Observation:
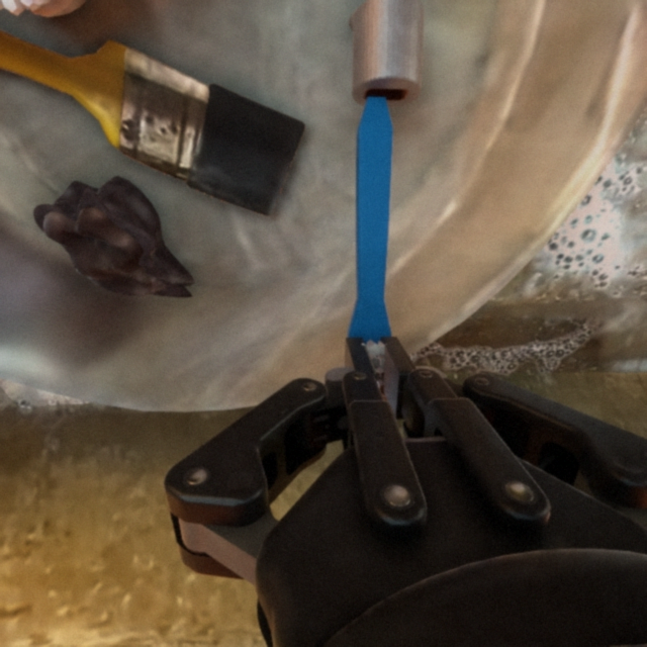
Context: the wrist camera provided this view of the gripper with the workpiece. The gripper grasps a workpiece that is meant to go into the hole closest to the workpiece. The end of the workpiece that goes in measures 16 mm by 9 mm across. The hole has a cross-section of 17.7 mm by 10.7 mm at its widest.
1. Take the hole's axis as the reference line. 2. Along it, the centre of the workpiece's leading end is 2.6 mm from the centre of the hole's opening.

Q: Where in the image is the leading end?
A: (375, 99)
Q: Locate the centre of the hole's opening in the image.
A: (385, 94)
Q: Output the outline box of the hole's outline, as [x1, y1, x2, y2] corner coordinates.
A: [364, 88, 408, 100]
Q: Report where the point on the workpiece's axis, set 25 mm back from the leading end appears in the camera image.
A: (373, 159)
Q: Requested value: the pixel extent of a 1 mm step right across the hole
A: 2.3
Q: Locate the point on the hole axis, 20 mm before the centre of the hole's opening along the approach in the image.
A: (384, 142)
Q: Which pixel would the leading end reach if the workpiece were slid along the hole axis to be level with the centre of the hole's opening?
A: (375, 93)
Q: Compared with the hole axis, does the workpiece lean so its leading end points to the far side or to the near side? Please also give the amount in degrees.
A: Near side, 1°
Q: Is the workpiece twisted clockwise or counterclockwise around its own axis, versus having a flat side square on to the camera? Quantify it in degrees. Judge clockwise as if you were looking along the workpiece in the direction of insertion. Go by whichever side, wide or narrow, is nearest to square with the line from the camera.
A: Clockwise, 10°
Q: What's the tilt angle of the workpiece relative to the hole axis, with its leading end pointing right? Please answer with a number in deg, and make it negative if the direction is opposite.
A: 0
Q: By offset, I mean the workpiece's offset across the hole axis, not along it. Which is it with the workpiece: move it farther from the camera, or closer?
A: Move it farther from the camera, 2 mm.
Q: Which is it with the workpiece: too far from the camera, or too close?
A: Too close to the camera, 2 mm.
